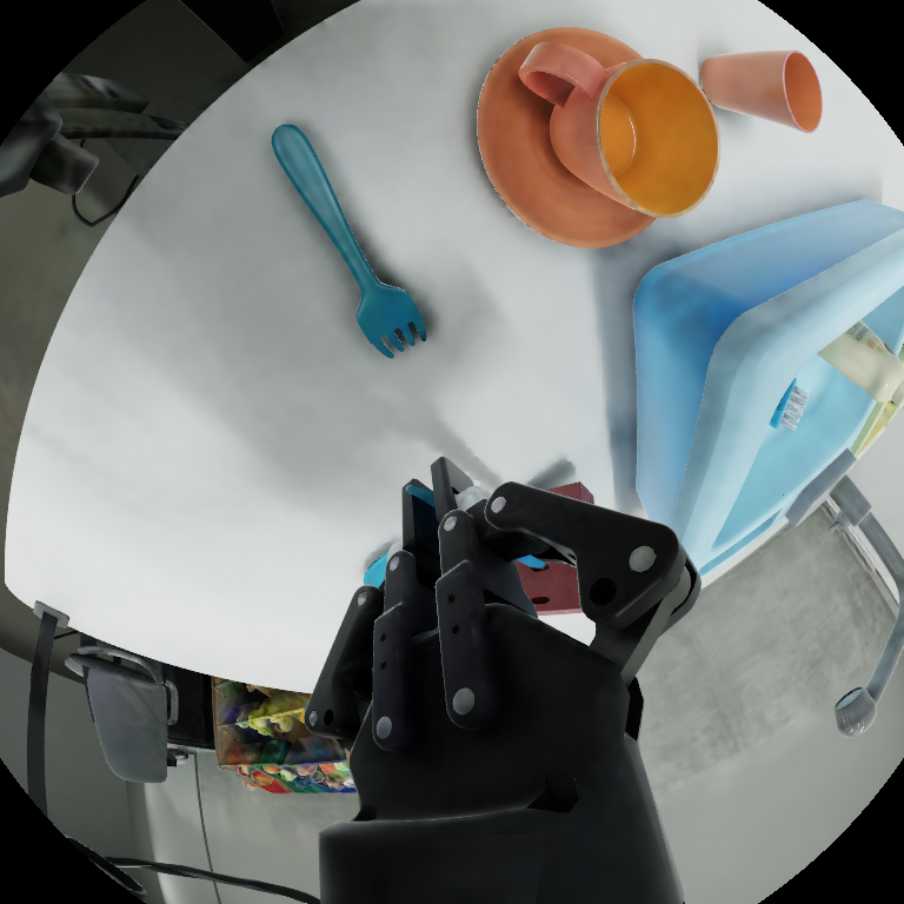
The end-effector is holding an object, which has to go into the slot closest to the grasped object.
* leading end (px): (541, 566)
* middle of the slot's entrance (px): (539, 567)
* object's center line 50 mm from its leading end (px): (493, 536)
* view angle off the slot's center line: 29°
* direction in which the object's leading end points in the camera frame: [0.63, 0.51, 0.59]
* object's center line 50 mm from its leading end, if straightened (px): (493, 546)
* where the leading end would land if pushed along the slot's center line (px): (548, 569)

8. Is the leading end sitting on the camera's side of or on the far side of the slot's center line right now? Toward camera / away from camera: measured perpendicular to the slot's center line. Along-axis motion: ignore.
camera's side

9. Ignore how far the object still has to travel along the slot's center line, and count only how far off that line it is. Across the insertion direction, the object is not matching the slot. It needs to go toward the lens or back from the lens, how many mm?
Back from the lens, 5.8 mm.

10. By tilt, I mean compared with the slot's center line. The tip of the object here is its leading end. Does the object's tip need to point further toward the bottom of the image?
No

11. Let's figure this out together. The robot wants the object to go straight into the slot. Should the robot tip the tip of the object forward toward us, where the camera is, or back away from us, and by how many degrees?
Back away from us, 3 degrees.

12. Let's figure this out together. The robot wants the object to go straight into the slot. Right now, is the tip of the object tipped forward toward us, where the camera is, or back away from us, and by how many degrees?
Forward toward us, 3 degrees.
